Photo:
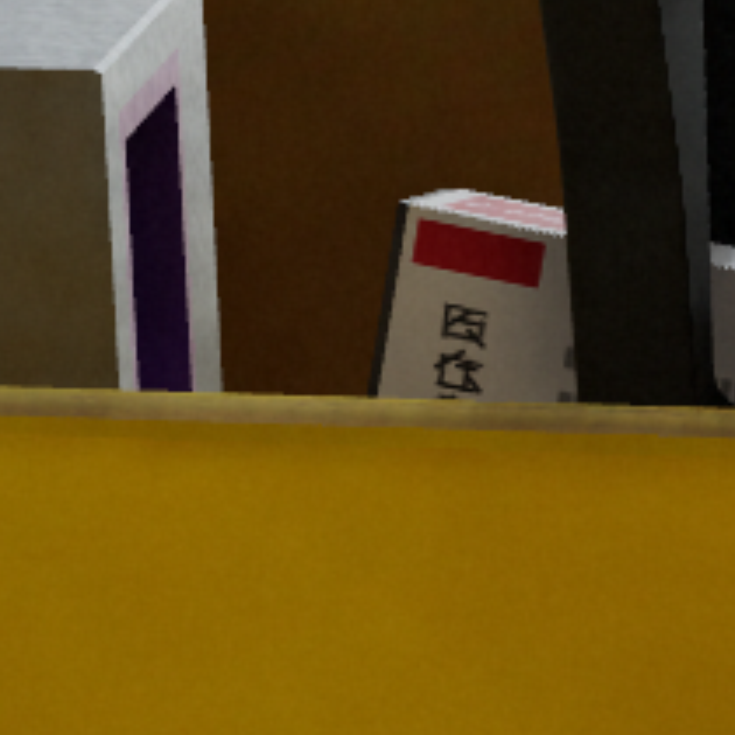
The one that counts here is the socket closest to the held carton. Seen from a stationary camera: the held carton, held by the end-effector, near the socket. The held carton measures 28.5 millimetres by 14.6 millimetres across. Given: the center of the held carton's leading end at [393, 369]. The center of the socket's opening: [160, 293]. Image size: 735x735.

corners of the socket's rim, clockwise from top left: [176, 83], [194, 440], [144, 507], [124, 140]
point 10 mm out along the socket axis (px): [280, 296]
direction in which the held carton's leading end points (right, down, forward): [-0.94, -0.18, 0.29]
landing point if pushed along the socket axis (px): [141, 362]
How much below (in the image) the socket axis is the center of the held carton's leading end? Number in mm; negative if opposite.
5.5
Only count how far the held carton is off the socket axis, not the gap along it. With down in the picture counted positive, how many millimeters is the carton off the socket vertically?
5.5 mm
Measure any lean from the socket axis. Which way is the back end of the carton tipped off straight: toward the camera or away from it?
The back end is tipped toward the camera.
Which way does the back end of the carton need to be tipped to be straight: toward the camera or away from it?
The back end needs to be tipped away from the camera.
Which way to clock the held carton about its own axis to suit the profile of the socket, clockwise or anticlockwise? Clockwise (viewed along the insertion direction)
anticlockwise
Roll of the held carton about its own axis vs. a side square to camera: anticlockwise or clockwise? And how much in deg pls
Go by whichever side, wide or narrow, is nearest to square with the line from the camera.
anticlockwise, 9°
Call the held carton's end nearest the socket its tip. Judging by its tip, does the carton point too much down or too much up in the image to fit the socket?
up
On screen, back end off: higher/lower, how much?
Lower, 10°
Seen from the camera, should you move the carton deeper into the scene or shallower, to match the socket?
Deeper
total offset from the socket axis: 7.7 mm
